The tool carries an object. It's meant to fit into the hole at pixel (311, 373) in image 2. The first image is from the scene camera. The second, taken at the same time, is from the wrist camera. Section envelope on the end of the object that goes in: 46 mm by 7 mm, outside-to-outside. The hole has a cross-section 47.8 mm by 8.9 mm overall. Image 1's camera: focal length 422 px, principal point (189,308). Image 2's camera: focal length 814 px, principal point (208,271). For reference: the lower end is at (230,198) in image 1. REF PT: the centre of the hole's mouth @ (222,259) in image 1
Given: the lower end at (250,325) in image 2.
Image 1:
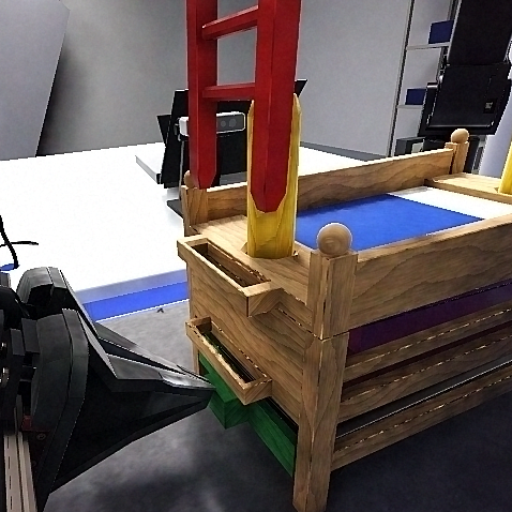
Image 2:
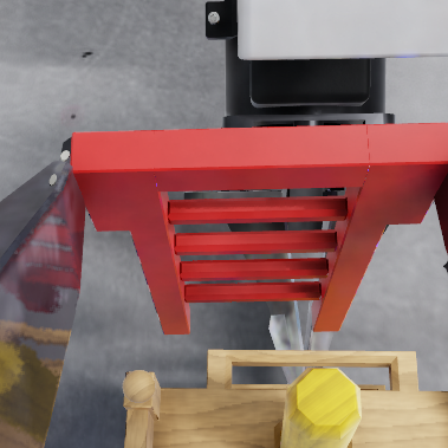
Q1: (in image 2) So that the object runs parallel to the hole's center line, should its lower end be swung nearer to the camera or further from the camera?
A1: nearer
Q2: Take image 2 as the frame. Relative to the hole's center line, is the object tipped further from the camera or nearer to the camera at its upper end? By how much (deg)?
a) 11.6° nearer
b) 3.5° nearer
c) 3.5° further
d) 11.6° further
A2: b
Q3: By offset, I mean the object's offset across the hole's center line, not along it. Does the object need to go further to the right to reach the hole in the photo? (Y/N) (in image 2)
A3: Y
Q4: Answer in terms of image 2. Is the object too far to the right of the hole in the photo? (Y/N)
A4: N
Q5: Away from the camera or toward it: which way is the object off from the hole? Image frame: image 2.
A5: away
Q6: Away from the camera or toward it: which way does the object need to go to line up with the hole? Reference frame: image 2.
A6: toward
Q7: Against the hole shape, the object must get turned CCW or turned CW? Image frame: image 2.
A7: CW
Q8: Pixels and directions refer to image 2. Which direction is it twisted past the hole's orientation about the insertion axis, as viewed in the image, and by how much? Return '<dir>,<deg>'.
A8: counterclockwise,1.8
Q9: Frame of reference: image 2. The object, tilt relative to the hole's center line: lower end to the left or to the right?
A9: left
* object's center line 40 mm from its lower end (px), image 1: (234,46)
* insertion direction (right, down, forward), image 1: [0.07, 0.87, 0.48]
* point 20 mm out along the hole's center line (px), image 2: (315,352)
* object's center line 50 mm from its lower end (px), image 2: (254,261)
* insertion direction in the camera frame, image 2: [0.06, 0.39, 0.92]
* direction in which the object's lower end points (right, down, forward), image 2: [0.03, 0.33, 0.94]
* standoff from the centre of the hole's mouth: 27.4 mm
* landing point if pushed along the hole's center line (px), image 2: (251,355)
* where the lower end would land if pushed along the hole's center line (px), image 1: (232,279)
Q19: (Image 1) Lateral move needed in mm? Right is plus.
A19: -3.3 mm
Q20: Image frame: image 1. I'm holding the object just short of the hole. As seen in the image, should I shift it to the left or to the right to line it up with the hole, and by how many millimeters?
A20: To the left, 3.3 mm
